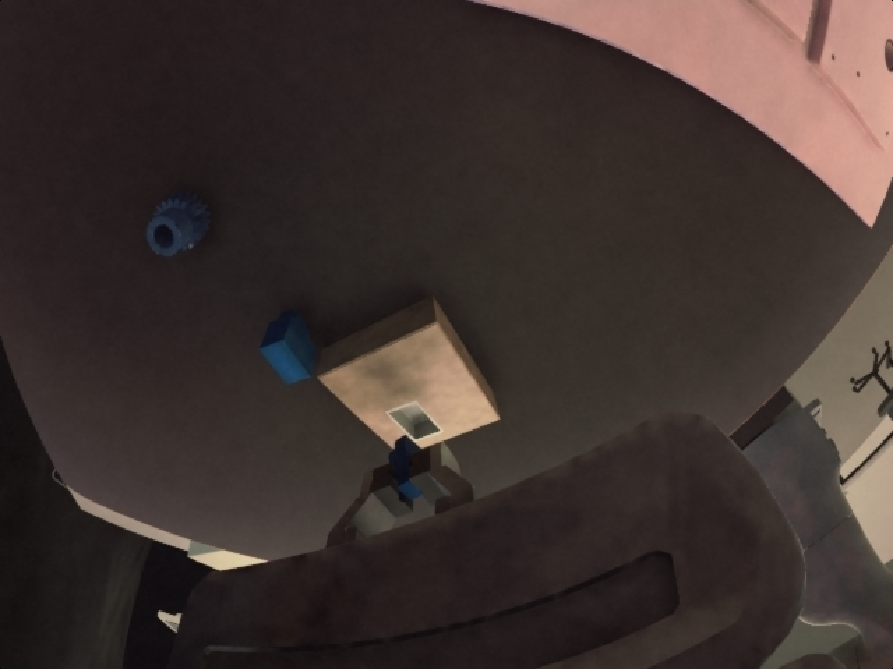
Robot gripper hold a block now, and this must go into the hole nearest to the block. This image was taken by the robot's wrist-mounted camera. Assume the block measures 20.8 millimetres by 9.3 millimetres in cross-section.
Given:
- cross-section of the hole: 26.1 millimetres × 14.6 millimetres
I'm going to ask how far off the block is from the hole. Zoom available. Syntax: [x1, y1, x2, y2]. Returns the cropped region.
[310, 380, 490, 560]
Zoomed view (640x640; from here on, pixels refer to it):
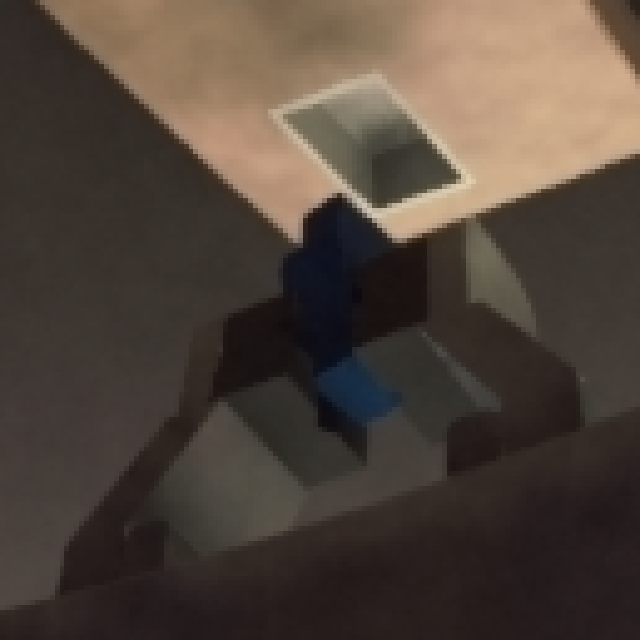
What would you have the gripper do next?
Swing the block's back end 3 deg to the right and 17 deg away from the viewer, pivoting on its leading end. Twist it 12 deg clockwise, as seen from its back end. Shift the block 2.2 mm away from the viewer. Then guide it straight in.
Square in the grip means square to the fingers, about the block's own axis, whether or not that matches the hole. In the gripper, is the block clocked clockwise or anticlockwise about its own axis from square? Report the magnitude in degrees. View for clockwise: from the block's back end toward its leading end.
anticlockwise, 12 deg
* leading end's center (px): (368, 245)
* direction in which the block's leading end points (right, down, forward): [-0.05, -0.38, 0.93]
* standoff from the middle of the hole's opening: 17.4 mm
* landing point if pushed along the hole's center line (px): (361, 140)
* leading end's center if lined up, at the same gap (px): (383, 254)
